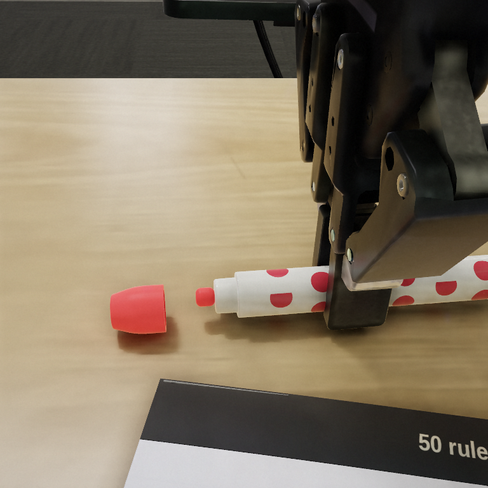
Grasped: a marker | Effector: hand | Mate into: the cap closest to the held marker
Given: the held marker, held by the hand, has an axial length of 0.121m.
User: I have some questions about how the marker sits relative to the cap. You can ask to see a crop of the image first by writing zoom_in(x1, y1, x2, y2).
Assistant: zoom_in(130, 200, 320, 390)
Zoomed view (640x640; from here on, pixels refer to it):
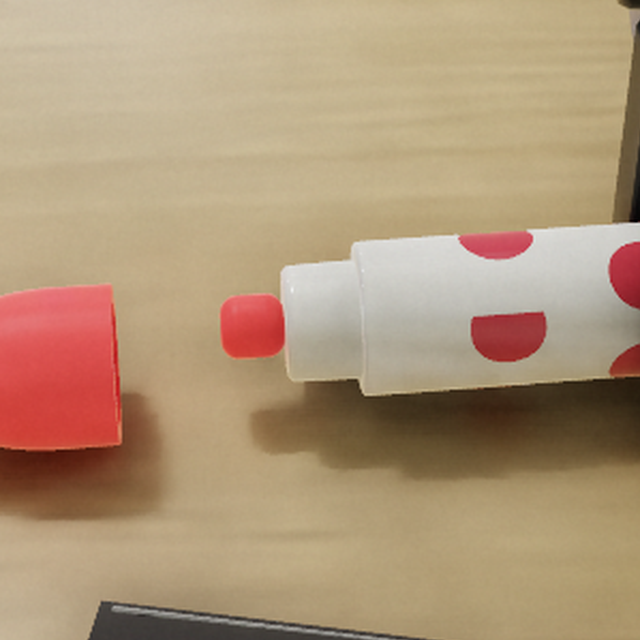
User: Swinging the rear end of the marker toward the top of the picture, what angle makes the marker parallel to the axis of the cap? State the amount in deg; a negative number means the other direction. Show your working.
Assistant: Leading end at (220, 328)
30 mm back along its center line: (492, 309)
If it were straight, that would be at (492, 310)
The difference has a component of 0.9 px toward the top of the picture
At about 9.09 px/mm, that's 0.9 / 9.09 = 0.1 mm
Its rear end leans asin(0.1 / 30) = 0° that way
So: 0
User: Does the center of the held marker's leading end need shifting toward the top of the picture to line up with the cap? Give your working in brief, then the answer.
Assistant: Leading end at (220, 328), cap at (116, 363)
Gap along the axis ≈ 11.4 mm
Pushed straight in, it lands at (114, 335)
Its miss has a component of 28.0 px toward the top of the picture
Scale that way ≈ 9.28 px/mm
Offset = 28.0 / 9.28 = 3.0 mm
So: no
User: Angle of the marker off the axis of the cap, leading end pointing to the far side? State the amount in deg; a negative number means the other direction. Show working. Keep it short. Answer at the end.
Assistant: If it were straight, the marker would be seen about 91° from end-on
It's seen about 90° from end-on
Its rear end leans 91 - 90 = 1° to the near side, so its leading end points to the far side
So: 1
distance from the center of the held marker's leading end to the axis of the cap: 3.0 mm
